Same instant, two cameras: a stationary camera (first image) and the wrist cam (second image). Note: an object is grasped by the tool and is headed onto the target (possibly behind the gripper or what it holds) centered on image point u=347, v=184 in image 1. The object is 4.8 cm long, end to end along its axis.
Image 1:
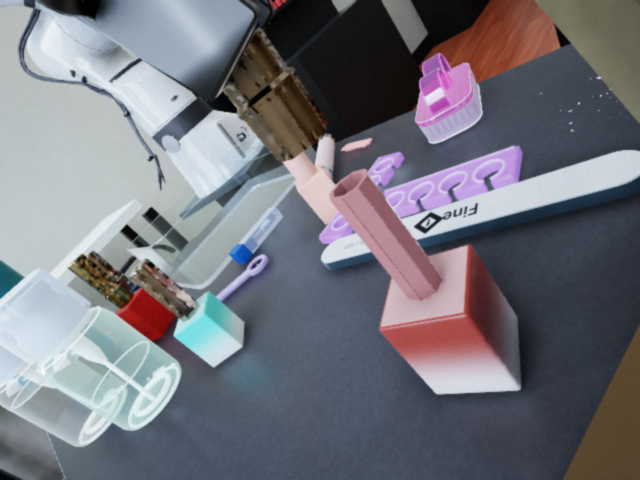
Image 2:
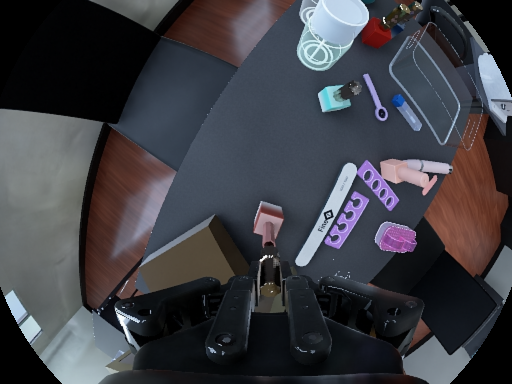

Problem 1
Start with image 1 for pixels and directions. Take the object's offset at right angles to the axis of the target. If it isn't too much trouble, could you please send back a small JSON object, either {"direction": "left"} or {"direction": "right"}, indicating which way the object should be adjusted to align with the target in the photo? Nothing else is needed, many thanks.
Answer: {"direction": "right"}

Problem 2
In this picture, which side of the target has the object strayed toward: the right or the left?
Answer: It has strayed toward the left.

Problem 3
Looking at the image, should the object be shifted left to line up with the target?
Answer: No
